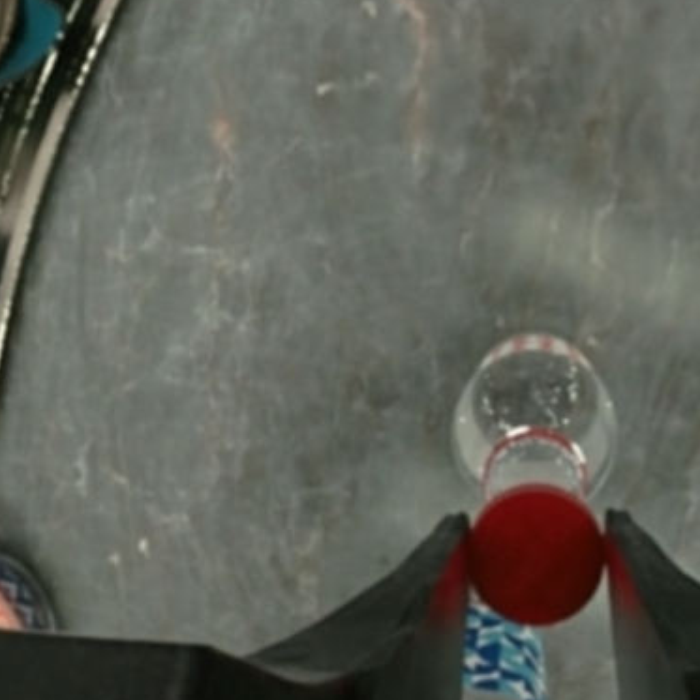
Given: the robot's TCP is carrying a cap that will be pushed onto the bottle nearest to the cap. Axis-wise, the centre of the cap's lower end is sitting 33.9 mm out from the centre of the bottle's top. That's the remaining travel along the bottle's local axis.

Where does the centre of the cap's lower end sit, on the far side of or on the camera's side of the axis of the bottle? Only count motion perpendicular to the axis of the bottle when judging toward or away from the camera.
Far side
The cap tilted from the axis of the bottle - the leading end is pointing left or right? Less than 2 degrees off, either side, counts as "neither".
neither
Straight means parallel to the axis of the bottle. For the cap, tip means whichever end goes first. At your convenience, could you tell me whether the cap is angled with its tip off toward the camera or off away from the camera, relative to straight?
Away
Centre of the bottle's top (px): [534, 495]
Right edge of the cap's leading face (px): [603, 549]
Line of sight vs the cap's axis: 12.1 degrees
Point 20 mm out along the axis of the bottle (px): [534, 521]
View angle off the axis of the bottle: 17.3 degrees
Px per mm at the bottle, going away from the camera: 3.7
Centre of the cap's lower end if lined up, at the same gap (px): [534, 543]
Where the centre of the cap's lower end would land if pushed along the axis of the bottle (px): [535, 501]
